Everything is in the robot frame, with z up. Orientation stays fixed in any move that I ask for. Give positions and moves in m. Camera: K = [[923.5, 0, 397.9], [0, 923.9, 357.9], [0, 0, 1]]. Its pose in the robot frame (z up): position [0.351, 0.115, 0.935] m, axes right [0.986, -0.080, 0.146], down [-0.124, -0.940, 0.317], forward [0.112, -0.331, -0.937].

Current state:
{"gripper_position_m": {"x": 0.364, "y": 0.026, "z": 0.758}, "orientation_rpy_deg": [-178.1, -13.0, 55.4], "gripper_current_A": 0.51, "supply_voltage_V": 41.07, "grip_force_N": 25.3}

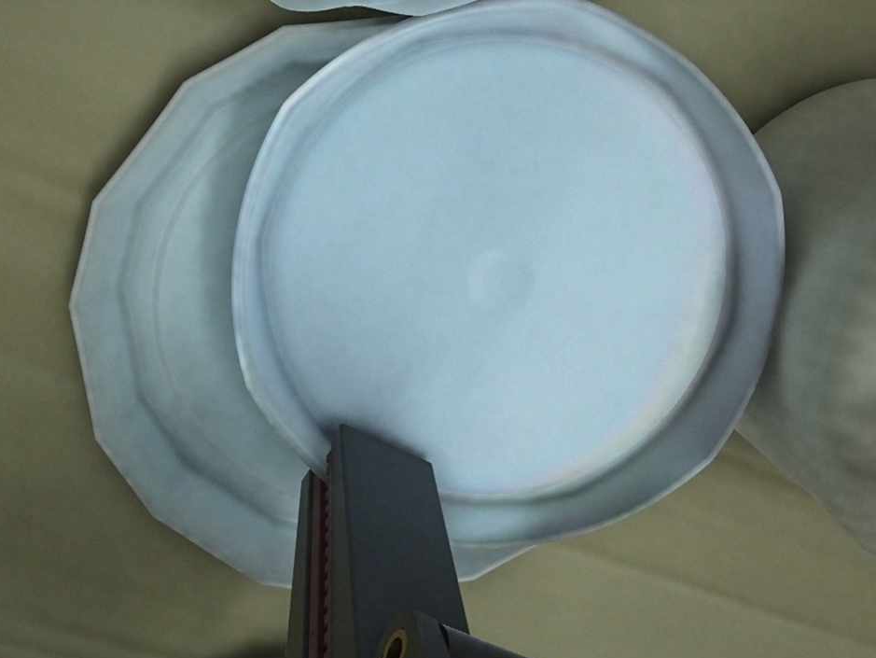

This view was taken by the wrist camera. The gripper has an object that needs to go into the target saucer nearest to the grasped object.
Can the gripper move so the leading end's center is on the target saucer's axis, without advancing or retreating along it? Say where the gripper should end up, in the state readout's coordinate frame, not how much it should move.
{"x": 0.341, "y": 0.013, "z": 0.758}
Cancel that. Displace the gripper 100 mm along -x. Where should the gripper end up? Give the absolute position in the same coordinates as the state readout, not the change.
{"x": 0.264, "y": 0.026, "z": 0.758}
